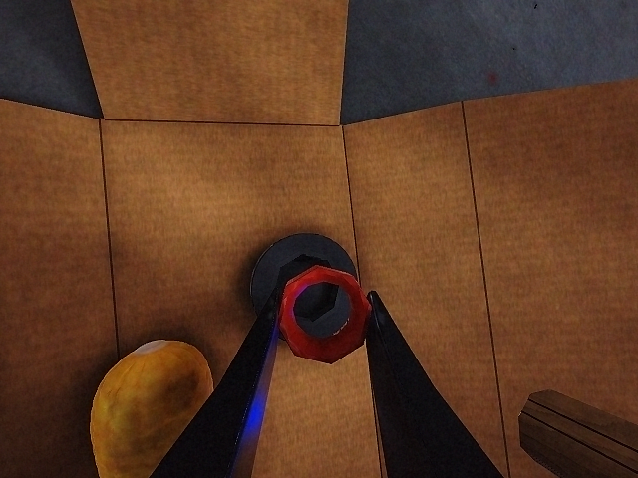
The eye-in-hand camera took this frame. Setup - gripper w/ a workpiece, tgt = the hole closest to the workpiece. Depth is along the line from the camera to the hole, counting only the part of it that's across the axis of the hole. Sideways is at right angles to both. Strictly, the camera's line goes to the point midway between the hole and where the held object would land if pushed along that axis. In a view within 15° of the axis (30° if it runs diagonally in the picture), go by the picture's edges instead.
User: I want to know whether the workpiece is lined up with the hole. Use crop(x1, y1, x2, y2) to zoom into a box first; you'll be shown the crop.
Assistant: crop(240, 210, 410, 380)
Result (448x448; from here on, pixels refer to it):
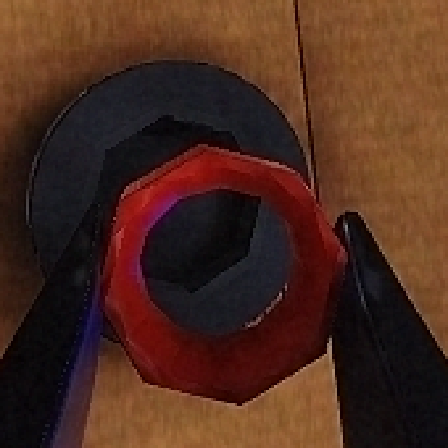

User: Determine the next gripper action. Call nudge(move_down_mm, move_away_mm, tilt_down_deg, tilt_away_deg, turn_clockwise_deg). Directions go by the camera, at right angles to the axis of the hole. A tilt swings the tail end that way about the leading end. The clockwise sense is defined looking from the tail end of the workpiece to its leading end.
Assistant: nudge(-4.5, -0.4, -8, 11, 0)
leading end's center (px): (215, 253)
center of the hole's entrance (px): (178, 204)
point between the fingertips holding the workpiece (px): (218, 222)
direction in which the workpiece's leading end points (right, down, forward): [-0.06, 0.04, 1.00]
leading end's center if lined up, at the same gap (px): (227, 226)
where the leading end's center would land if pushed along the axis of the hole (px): (169, 225)
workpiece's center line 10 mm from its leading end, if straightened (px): (235, 266)
